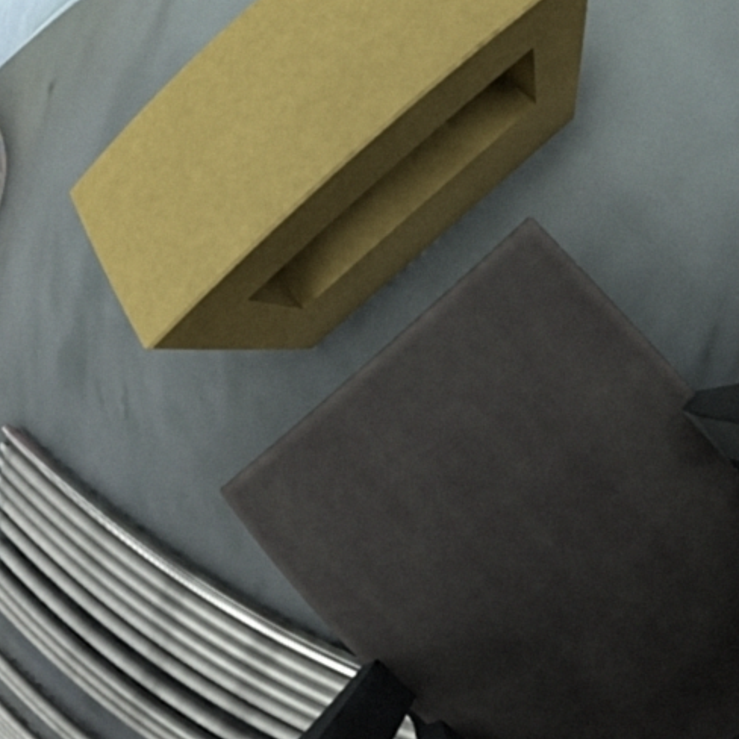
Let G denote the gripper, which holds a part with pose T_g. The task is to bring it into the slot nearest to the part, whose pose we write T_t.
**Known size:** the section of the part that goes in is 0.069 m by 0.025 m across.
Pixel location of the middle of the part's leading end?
(382, 365)
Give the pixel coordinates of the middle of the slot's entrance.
(405, 190)
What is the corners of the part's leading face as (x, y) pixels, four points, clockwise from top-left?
(216, 490), (530, 213), (532, 244), (280, 465)
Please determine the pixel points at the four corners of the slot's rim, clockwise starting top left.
(246, 299), (533, 46), (536, 104), (304, 309)
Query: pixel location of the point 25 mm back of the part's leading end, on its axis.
(477, 475)
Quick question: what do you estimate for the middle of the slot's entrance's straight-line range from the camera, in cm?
10.9 cm
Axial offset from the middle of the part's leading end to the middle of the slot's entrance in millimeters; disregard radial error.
24.8 mm
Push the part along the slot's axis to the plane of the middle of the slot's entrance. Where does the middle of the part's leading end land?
(300, 259)
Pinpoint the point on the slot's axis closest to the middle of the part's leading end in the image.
(487, 284)
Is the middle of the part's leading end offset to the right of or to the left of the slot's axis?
Left
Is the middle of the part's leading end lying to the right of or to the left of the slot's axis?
Left
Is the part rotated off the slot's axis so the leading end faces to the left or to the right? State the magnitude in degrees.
Left, 1°
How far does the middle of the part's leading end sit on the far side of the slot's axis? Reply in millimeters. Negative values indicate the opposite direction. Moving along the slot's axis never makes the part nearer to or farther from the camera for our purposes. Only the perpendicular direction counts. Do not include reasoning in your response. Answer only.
-7.1
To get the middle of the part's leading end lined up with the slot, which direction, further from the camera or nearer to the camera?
Further
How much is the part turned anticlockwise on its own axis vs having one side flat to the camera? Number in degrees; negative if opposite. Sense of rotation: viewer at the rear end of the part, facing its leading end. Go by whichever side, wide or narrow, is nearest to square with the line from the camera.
+14
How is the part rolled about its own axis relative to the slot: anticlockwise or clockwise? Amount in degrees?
0°
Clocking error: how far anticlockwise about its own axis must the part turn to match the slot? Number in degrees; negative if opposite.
0
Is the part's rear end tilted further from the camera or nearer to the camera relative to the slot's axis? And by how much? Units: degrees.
Nearer, 1°
